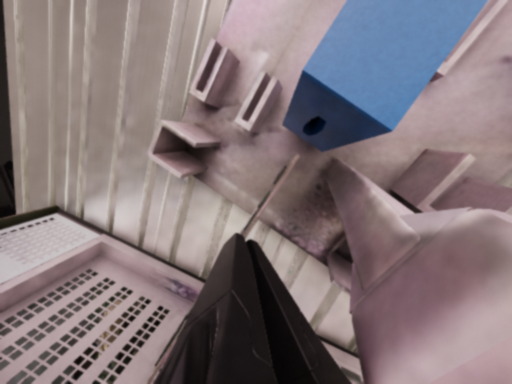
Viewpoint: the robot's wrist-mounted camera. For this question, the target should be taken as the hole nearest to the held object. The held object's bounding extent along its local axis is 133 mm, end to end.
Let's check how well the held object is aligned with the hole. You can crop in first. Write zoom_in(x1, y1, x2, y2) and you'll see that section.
zoom_in(190, 90, 360, 260)
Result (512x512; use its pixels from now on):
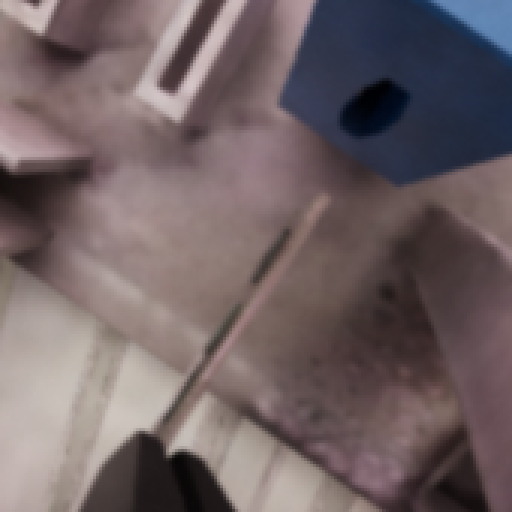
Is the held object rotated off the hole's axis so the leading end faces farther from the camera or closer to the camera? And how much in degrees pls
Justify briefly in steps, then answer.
If it were straight, the held object would be seen about 84° from end-on
It's seen about 81° from end-on
Its rear end leans 84 - 81 = 3° closer to the camera, so its leading end points farther from the camera
Answer: 3° farther
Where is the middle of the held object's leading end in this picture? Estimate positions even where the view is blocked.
(309, 205)
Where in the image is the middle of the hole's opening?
(369, 114)
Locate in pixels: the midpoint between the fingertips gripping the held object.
(142, 460)
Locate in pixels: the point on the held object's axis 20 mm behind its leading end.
(244, 305)
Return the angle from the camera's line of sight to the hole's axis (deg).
74
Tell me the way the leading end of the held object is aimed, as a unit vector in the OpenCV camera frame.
[0.54, -0.84, -0.07]
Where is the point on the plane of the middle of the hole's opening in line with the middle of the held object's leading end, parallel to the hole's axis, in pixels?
(370, 115)
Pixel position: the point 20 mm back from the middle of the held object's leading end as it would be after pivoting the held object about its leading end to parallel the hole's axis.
(243, 304)
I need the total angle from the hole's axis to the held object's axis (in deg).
3
